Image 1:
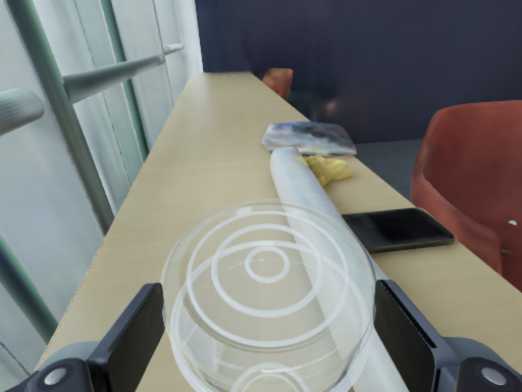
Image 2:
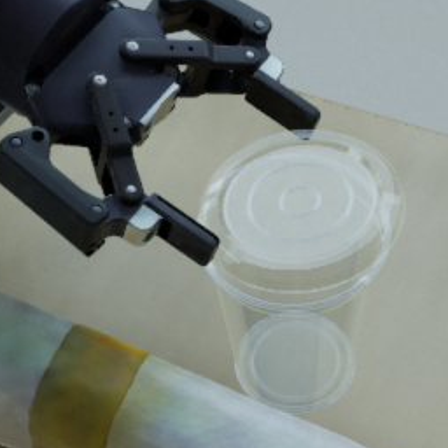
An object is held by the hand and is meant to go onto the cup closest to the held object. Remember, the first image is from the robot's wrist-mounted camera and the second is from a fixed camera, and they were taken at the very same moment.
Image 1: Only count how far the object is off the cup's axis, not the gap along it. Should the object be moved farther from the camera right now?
No
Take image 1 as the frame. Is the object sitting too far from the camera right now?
Yes
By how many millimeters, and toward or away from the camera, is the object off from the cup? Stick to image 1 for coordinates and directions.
4.4 mm away from the camera.
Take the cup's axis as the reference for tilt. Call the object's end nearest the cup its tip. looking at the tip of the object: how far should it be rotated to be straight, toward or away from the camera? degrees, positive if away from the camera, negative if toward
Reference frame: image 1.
-7°
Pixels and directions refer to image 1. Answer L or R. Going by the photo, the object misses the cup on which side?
L
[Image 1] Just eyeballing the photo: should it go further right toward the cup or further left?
It should go further right.
